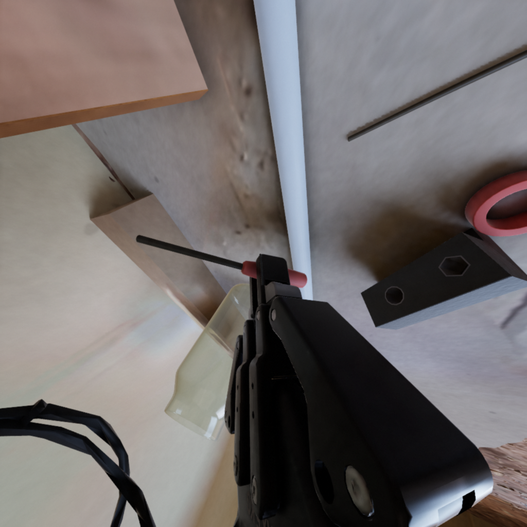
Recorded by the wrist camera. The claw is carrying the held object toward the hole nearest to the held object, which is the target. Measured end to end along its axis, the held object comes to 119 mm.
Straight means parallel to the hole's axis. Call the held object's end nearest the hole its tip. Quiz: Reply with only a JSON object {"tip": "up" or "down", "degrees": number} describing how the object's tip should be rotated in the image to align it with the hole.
{"tip": "up", "degrees": 3}

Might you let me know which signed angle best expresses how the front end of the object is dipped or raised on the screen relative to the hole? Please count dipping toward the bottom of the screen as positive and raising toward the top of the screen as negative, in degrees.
+3°

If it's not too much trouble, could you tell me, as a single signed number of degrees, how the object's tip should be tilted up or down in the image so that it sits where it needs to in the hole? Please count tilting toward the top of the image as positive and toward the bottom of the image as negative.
+3°

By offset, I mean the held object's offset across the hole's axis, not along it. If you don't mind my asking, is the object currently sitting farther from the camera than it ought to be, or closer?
closer

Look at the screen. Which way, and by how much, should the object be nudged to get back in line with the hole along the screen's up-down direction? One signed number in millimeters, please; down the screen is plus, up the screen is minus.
-2 mm
